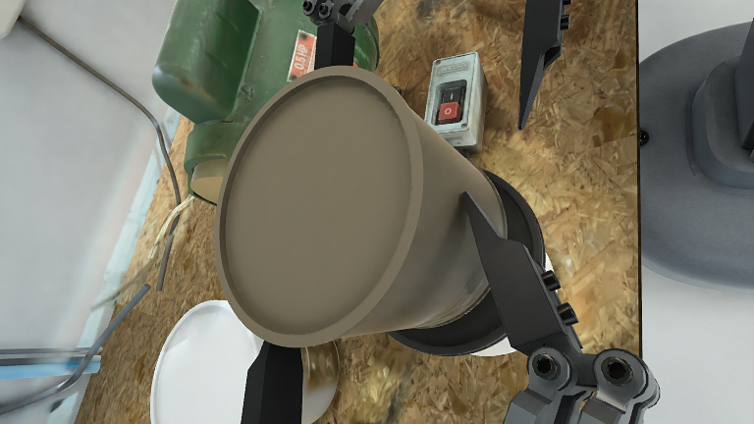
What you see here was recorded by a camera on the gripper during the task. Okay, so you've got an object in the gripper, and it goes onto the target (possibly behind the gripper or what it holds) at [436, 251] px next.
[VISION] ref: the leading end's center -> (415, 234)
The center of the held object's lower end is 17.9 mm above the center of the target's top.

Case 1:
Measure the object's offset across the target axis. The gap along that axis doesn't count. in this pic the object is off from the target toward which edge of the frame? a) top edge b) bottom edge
a
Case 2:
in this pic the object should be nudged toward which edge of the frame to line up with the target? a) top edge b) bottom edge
b
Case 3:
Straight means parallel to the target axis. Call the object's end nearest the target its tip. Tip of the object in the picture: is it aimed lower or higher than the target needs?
higher
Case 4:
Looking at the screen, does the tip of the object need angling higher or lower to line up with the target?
Lower
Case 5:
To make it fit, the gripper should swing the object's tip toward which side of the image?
Left
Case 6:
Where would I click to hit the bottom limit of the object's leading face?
(422, 328)
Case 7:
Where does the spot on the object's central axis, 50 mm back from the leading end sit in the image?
(366, 219)
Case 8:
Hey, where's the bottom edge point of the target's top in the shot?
(442, 346)
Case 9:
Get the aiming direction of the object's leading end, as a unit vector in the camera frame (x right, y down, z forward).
[0.56, 0.20, 0.80]
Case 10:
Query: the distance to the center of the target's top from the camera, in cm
22.2 cm
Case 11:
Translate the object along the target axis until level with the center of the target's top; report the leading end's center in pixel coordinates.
(426, 241)
